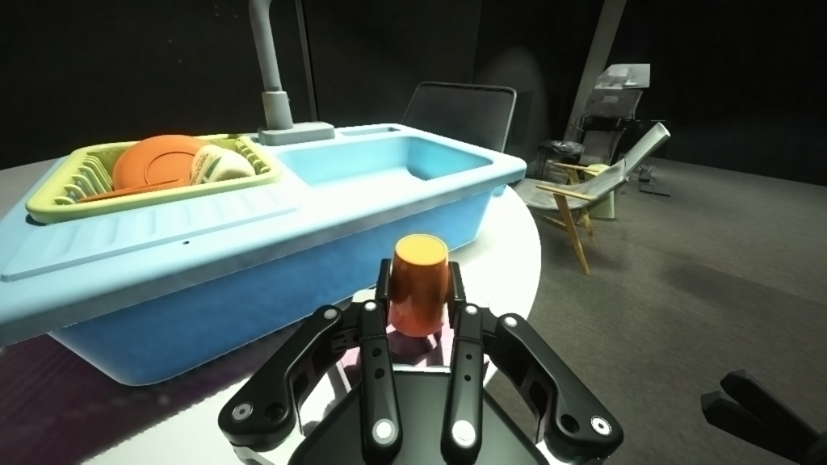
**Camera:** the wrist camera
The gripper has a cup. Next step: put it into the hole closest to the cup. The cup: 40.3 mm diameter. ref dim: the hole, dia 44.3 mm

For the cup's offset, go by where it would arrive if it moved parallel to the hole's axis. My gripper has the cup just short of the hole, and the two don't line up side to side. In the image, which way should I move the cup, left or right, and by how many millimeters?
Left, 3.8 mm
